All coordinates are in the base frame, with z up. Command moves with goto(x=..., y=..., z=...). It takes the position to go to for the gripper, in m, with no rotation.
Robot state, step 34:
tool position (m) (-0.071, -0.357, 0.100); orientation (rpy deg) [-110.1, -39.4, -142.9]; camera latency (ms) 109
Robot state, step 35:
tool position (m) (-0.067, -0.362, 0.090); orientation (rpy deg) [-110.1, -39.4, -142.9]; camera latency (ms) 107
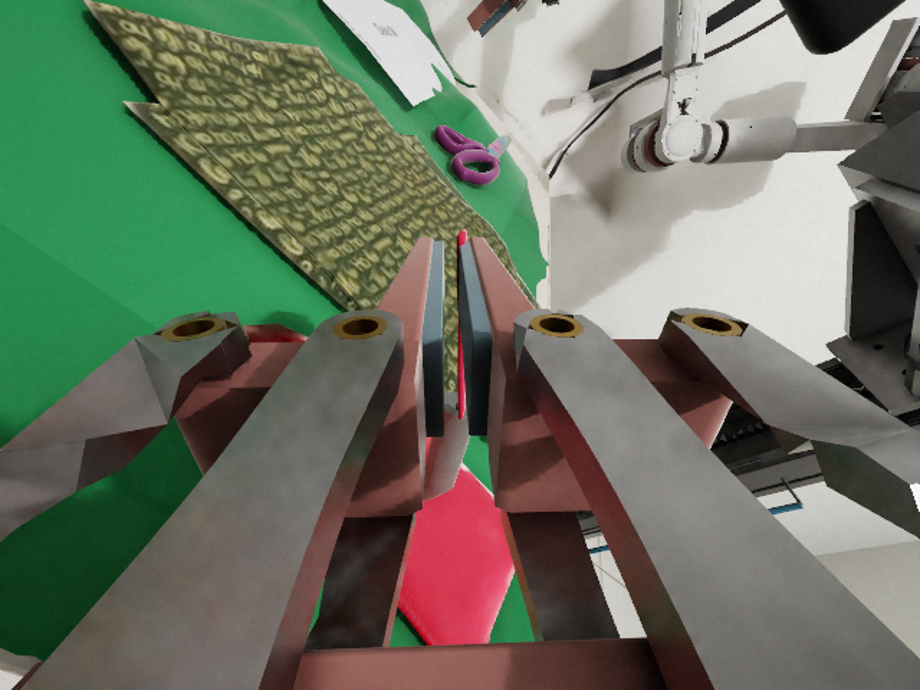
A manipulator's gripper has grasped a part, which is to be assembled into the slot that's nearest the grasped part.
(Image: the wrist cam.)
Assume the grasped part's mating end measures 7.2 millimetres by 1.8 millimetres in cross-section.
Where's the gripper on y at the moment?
-0.362

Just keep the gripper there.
goto(x=-0.067, y=-0.362, z=0.090)

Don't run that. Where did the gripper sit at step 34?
(-0.071, -0.357, 0.100)
